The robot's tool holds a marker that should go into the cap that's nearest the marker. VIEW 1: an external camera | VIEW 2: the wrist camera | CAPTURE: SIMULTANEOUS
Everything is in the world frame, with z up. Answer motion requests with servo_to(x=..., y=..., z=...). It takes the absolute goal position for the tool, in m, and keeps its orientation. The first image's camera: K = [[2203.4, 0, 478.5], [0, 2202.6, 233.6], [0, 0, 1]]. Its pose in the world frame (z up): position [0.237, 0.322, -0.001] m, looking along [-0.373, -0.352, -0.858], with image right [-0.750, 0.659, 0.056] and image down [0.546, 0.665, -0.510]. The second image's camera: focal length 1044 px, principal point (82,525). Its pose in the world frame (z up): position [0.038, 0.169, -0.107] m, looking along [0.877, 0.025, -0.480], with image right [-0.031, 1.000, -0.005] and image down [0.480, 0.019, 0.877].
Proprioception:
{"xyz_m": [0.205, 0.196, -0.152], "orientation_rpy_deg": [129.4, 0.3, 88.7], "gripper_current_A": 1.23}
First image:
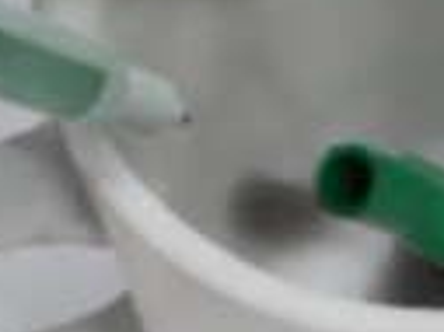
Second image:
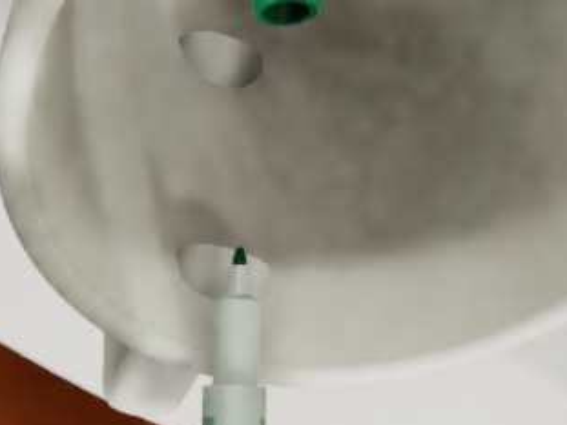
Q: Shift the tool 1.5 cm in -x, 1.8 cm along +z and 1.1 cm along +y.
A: servo_to(x=0.190, y=0.207, z=-0.134)
